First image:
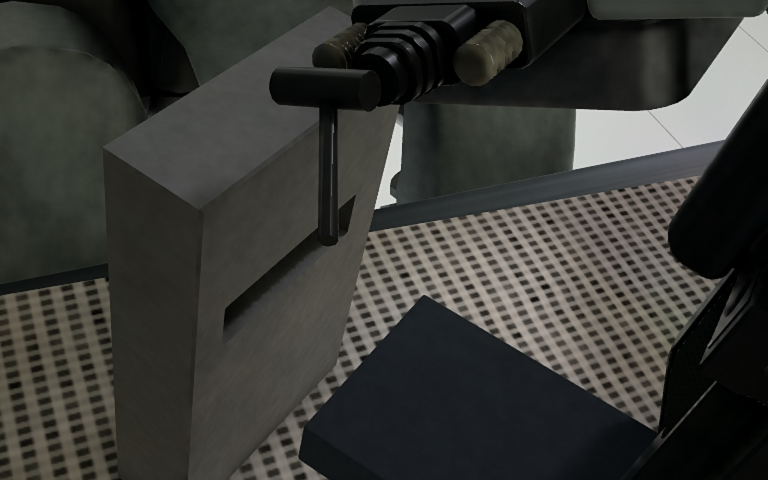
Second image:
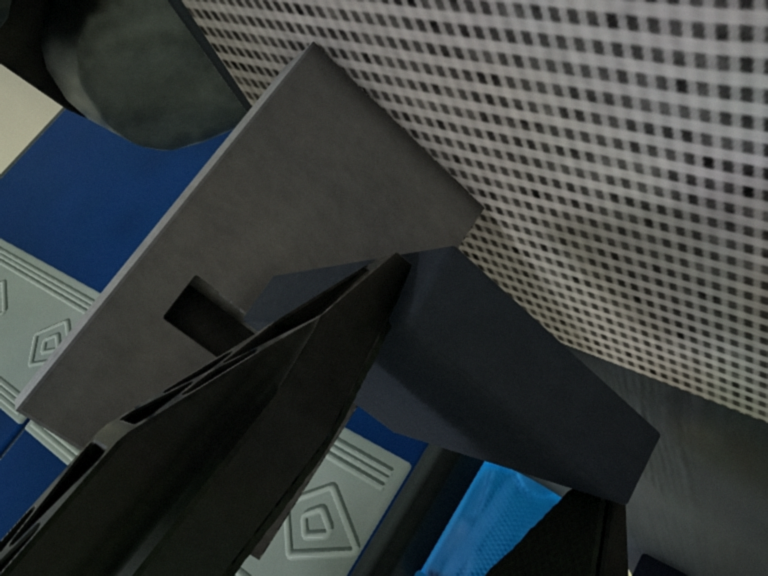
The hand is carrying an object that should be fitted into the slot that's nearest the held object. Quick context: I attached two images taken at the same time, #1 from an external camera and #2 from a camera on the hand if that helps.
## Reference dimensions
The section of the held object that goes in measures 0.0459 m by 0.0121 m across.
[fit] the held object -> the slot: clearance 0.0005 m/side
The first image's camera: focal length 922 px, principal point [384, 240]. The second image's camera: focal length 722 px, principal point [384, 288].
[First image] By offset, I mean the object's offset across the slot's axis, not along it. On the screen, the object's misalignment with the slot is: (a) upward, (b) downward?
(b) downward
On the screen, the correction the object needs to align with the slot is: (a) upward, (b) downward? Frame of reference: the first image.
(a) upward
